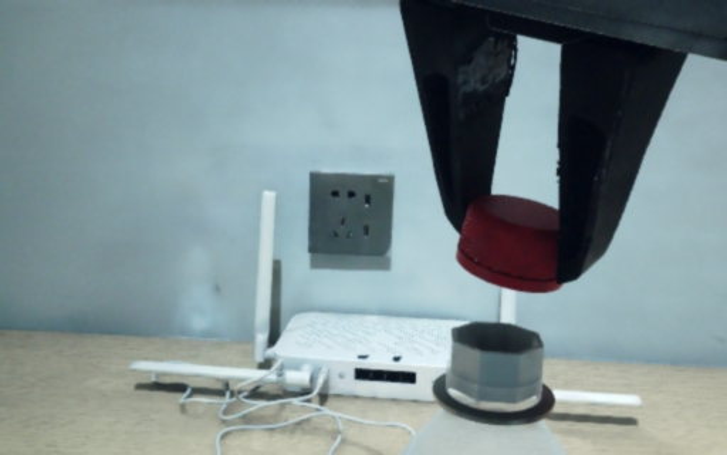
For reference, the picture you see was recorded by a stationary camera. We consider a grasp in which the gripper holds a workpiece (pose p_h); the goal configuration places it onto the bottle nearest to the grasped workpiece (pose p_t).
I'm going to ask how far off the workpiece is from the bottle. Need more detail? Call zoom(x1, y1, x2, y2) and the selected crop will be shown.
zoom(390, 150, 600, 360)
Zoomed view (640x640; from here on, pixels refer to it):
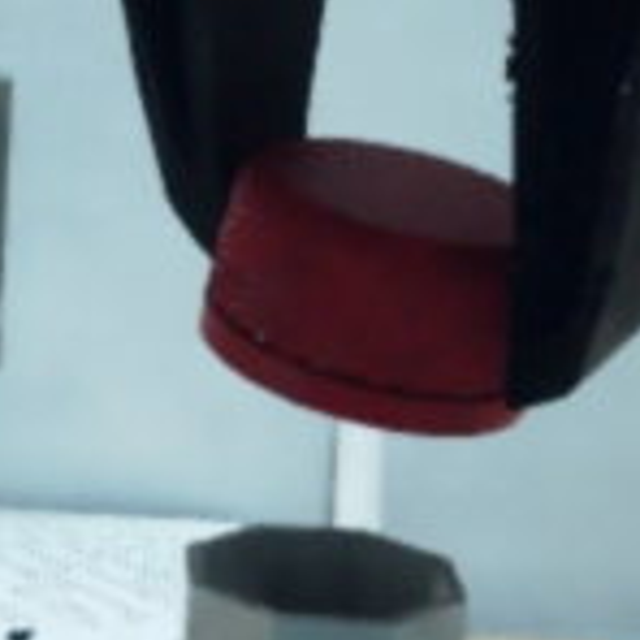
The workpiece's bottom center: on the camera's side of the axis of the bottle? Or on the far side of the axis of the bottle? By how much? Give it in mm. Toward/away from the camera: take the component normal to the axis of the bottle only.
Far side, 11.7 mm
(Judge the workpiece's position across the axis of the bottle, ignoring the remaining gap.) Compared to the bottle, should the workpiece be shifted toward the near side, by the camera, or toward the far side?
Toward the near side, 11.7 mm.
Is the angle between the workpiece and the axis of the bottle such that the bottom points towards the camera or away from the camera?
Away
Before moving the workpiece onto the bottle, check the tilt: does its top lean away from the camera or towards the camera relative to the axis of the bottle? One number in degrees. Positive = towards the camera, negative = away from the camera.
8
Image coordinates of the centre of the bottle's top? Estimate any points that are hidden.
(322, 570)
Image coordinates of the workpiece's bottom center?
(361, 358)
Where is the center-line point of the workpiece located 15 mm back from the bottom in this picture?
(402, 208)
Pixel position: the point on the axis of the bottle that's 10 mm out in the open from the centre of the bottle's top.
(330, 462)
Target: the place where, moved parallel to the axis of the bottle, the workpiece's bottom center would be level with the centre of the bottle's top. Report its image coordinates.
(349, 529)
